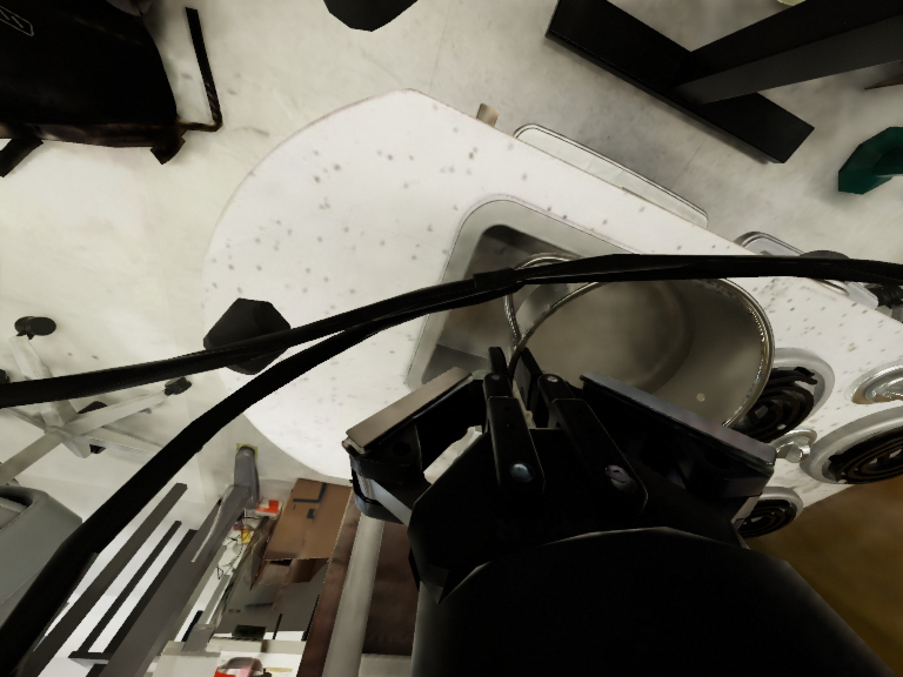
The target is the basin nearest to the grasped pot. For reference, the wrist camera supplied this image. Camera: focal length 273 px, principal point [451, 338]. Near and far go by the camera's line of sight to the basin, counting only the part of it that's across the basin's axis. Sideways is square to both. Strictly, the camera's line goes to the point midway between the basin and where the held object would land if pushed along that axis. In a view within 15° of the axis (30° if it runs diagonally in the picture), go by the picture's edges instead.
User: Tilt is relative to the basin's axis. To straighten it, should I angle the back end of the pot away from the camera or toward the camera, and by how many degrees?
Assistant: Away from the camera, 9 degrees

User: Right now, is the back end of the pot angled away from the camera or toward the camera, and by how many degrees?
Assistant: Toward the camera, 9 degrees

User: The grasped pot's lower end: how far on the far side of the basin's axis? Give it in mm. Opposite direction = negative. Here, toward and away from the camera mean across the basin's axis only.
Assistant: -28

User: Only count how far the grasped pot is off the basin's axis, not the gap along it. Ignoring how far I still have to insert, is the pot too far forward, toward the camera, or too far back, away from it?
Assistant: It's too far forward.

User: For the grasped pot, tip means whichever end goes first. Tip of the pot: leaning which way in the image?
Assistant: Right

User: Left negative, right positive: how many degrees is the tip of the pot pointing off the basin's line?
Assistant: 2°
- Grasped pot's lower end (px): [588, 337]
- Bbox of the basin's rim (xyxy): [418, 218, 743, 440]
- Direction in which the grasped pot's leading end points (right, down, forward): [0.12, -0.46, 0.88]
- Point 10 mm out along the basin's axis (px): [572, 365]
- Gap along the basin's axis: 22 mm
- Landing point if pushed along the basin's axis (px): [577, 322]
